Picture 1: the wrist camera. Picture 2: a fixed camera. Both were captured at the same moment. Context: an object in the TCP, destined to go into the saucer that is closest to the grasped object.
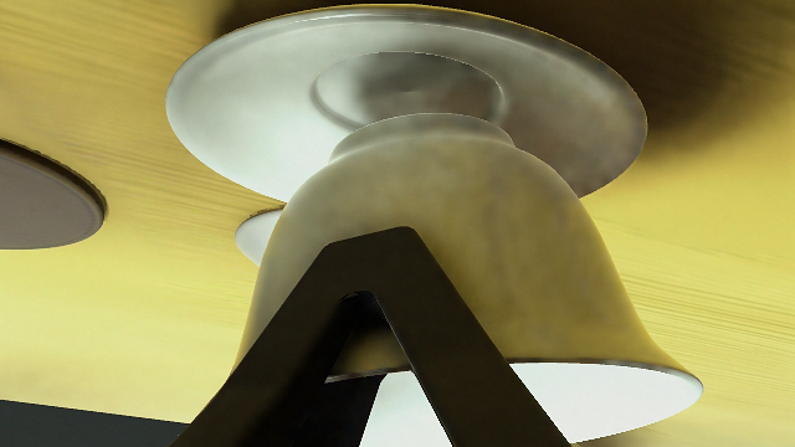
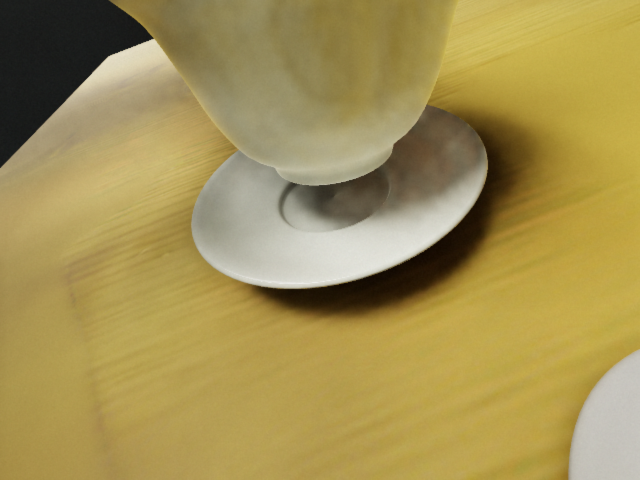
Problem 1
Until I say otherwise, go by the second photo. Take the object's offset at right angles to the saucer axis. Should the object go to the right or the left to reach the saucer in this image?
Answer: The left

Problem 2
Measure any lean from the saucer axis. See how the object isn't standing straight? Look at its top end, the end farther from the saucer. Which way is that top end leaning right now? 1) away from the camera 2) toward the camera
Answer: 1

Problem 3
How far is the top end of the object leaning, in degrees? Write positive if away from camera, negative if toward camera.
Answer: +6°

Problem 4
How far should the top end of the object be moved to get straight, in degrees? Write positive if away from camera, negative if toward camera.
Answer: -6°

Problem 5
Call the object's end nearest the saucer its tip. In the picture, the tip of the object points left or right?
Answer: left

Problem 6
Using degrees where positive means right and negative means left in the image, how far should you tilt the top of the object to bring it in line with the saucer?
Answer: -5°

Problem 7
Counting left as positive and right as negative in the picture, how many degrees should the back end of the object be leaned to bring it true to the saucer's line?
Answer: 5°

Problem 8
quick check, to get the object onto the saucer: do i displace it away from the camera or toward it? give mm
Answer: toward the camera, 1.4 mm
